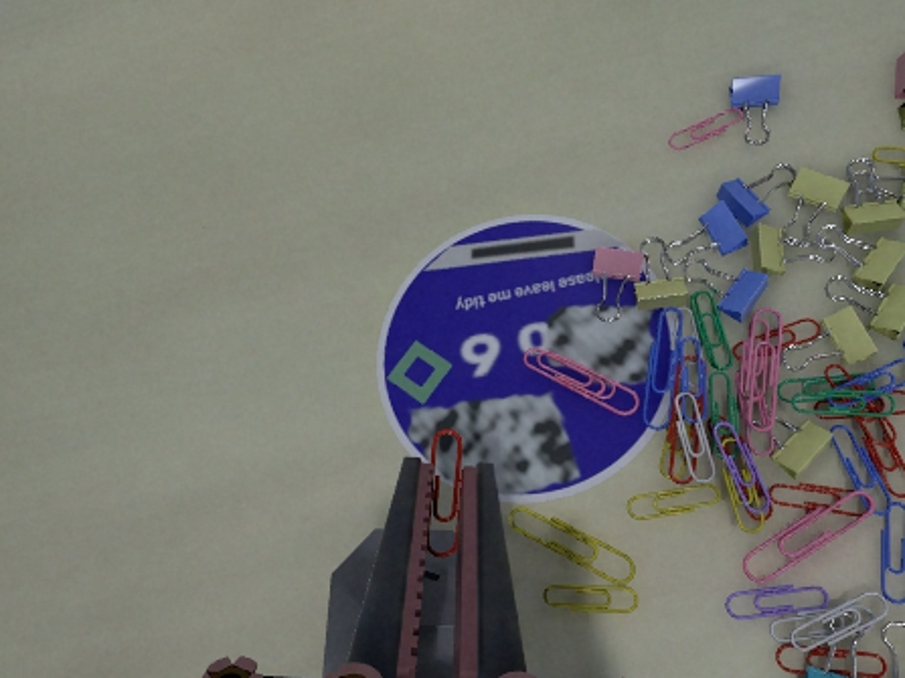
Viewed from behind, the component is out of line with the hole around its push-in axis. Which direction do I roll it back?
Clockwise
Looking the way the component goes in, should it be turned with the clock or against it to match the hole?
With it
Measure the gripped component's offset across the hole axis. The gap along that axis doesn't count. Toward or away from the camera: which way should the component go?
Away from the camera
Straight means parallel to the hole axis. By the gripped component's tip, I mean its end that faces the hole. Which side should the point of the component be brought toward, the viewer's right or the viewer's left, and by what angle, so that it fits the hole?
The viewer's left, 3°
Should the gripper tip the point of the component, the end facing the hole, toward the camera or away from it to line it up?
Away from it
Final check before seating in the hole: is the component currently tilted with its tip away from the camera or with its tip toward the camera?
It is tilted with its tip 10° toward the camera.
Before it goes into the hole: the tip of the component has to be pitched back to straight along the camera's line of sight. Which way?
Away from the lens
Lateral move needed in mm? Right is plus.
-4.6 mm
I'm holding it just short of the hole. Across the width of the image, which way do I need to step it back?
To the left.
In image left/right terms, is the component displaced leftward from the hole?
No
